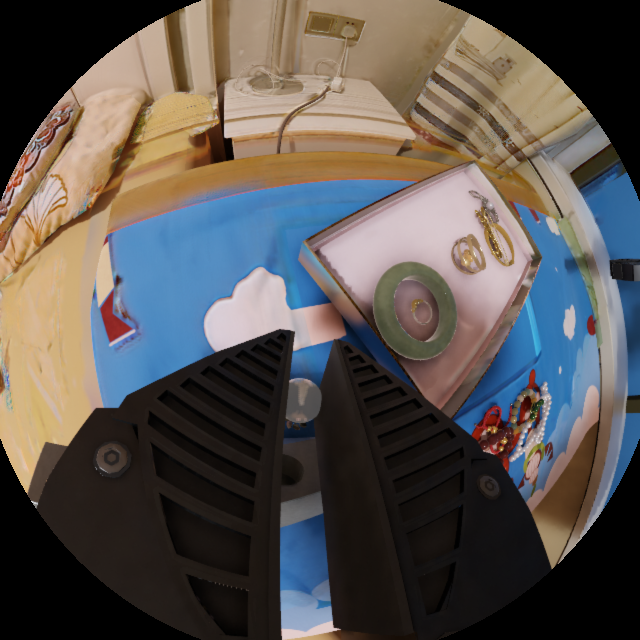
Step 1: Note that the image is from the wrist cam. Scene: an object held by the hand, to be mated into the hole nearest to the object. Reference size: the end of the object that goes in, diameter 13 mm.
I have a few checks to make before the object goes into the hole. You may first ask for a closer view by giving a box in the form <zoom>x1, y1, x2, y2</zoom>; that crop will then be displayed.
<zoom>180, 320, 390, 530</zoom>
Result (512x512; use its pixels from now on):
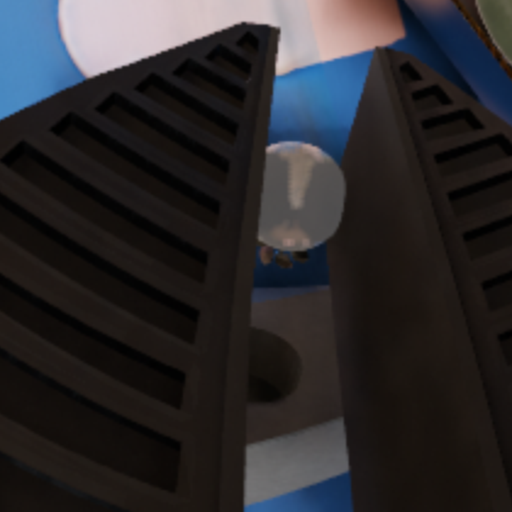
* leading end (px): (278, 260)
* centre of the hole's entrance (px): (250, 362)
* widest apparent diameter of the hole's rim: 108 px
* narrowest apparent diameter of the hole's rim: 75 px
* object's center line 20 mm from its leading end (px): (298, 170)
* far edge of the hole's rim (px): (258, 328)
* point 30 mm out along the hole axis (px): (284, 220)
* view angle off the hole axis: 42.0°
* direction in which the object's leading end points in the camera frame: [-0.19, 0.84, 0.50]
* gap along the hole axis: 23 mm
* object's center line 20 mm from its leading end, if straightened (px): (307, 138)
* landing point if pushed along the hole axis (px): (253, 364)

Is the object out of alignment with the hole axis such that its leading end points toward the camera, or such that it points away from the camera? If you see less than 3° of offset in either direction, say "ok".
away

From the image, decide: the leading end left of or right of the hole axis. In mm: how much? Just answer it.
0 mm
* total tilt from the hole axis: 19.6°
